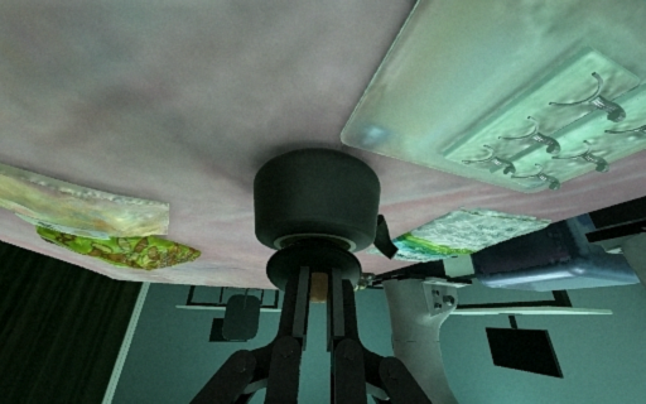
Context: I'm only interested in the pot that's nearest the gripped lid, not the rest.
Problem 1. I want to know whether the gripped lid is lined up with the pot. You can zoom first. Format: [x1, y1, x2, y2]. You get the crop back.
[240, 190, 390, 340]
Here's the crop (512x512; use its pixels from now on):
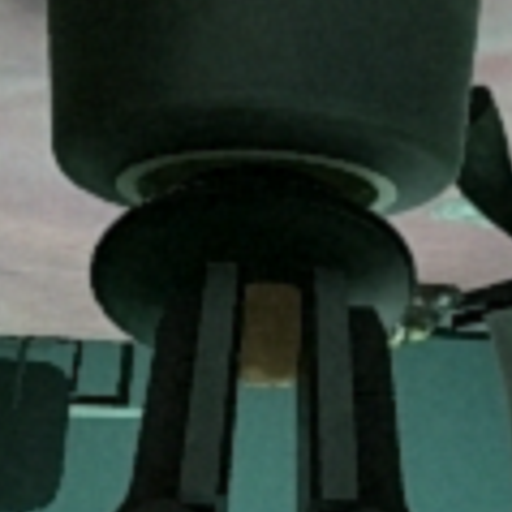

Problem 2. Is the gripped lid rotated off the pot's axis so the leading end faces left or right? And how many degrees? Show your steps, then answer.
Leading end at (255, 232)
20 mm back along its center line: (252, 326)
If it were straight, that would be at (251, 340)
The difference has a component of 0.5 px right
At about 5.5 px/mm, that's 0.5 / 5.5 = 0.1 mm
Its back end leans asin(0.1 / 20) = 0° that way
Final answer: 0°

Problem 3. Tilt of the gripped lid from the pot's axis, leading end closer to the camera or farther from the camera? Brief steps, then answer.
If it were straight, the gripped lid would be seen about 77° from end-on
It's seen about 55° from end-on
Its back end leans 77 - 55 = 22° closer to the camera, so its leading end points farther from the camera
Final answer: Farther

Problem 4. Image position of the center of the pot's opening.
(256, 195)

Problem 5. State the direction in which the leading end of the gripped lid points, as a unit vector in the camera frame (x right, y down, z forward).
[0.00, -0.66, 0.75]

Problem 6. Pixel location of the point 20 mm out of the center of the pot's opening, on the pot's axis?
(252, 294)

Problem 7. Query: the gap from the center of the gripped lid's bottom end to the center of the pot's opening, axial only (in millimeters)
9.4 mm

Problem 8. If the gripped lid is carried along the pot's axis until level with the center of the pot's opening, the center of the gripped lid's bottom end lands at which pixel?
(257, 186)

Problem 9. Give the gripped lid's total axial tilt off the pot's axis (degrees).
23°
